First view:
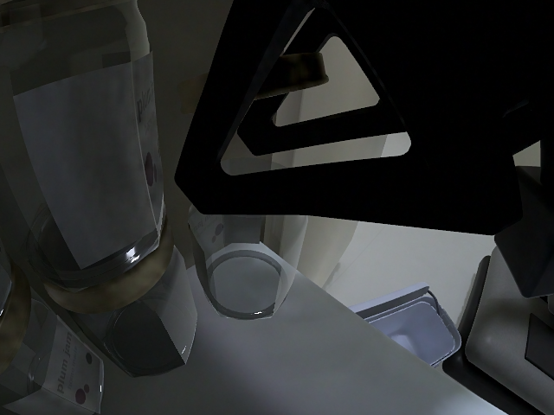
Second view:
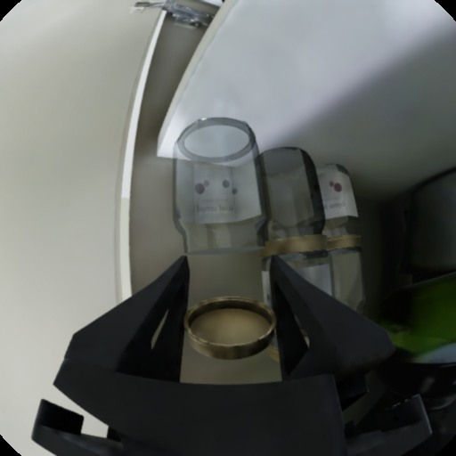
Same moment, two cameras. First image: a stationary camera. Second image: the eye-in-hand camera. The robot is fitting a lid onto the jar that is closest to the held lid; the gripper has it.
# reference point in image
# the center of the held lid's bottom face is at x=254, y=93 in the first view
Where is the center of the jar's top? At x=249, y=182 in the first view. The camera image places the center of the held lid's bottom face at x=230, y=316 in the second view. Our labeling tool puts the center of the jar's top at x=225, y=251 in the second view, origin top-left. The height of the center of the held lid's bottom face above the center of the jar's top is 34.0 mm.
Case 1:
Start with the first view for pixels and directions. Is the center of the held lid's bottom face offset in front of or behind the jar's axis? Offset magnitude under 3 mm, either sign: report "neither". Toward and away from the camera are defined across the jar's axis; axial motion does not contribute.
neither
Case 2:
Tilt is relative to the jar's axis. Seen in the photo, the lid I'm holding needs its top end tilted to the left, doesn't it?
No
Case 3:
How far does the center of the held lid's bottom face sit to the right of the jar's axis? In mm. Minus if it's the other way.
-0.4
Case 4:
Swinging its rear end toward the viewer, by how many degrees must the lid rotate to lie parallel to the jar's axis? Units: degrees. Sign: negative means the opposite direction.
10
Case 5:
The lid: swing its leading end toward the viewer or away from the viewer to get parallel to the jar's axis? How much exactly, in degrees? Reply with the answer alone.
Away, 10°
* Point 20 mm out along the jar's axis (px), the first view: x=252, y=133
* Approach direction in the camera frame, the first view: [-0.10, 0.79, 0.61]
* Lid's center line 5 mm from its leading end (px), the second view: x=230, y=324
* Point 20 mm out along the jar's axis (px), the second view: x=228, y=290
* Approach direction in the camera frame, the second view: [-0.08, -0.98, 0.18]
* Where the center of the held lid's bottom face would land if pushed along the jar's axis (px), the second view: x=224, y=251
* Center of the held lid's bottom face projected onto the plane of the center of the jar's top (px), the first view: x=248, y=182
